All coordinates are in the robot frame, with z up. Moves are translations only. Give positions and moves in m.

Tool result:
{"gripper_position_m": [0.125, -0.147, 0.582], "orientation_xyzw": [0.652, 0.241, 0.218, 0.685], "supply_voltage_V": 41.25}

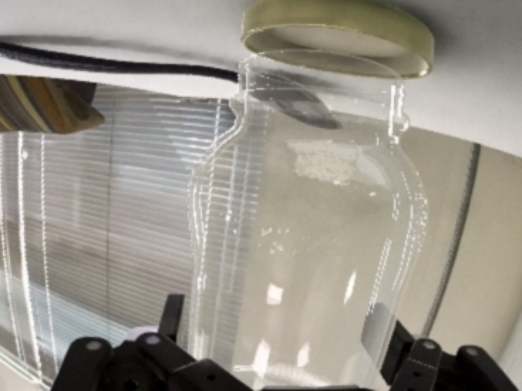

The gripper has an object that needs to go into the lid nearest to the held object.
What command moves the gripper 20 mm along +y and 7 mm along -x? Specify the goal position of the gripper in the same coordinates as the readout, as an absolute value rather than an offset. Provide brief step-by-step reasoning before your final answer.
Now at [0.125, -0.147, 0.582]
Move by [-0.007, 0.020, 0.000]
x: 0.125 - 0.007 = 0.118
y: -0.147 + 0.020 = -0.127
z: 0.582 + 0.000 = 0.582
Answer: [0.118, -0.127, 0.582]
